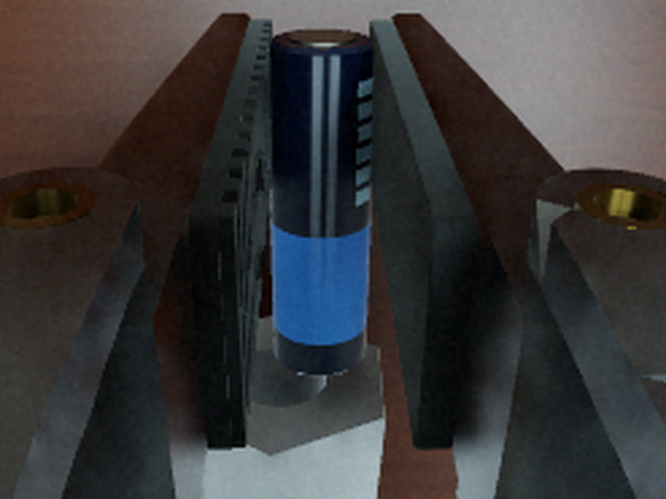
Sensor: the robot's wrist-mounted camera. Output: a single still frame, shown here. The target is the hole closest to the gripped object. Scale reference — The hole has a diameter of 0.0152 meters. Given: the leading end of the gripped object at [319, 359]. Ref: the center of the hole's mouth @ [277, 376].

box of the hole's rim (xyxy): [228, 348, 325, 406]
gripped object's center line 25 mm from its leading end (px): [320, 212]
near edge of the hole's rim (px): [275, 406]
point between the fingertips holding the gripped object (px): [321, 93]
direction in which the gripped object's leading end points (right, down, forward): [-0.01, 0.90, 0.43]
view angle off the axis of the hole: 53°
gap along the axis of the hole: 3 mm
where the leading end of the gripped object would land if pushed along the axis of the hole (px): [318, 377]
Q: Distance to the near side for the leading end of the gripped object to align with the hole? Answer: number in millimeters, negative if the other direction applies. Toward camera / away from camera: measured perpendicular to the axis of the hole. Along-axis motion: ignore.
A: 0
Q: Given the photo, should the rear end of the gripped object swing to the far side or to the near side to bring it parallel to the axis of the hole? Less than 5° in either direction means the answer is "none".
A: none
